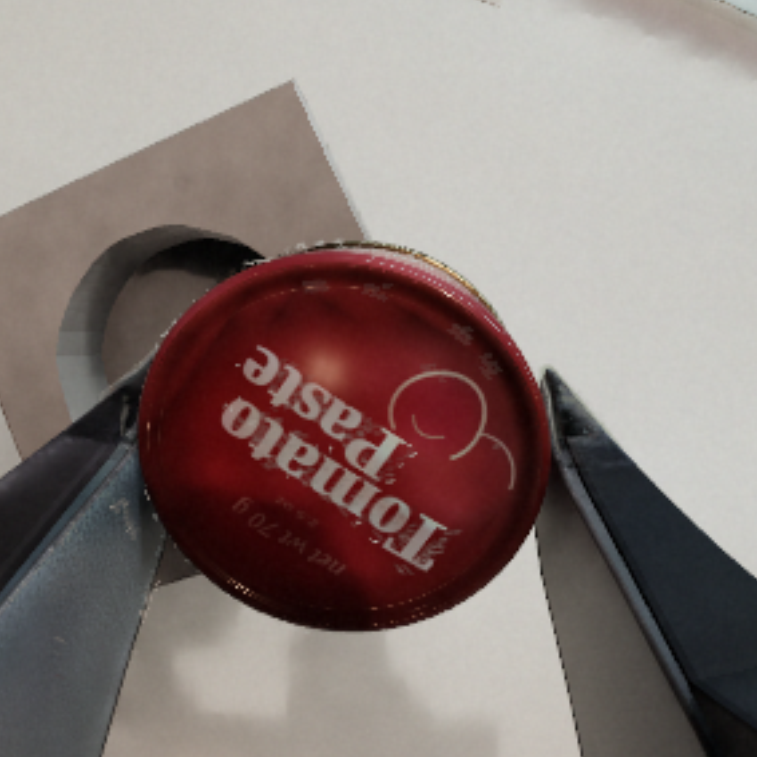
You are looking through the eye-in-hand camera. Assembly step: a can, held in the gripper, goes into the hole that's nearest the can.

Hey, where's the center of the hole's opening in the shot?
(183, 364)
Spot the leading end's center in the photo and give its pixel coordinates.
(362, 395)
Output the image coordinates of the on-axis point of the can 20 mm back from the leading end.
(350, 423)
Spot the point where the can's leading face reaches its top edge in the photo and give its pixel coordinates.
(362, 240)
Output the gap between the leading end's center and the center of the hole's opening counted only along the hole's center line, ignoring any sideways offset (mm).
14.5
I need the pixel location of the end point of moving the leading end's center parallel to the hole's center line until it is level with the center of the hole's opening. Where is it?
(368, 387)
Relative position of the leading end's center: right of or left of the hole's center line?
Right
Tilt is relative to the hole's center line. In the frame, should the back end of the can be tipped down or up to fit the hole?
up
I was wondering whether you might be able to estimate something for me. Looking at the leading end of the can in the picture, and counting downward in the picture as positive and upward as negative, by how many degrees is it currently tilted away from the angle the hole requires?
-6°
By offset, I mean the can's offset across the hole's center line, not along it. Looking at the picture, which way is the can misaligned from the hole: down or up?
Down
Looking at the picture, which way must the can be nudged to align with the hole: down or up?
Up
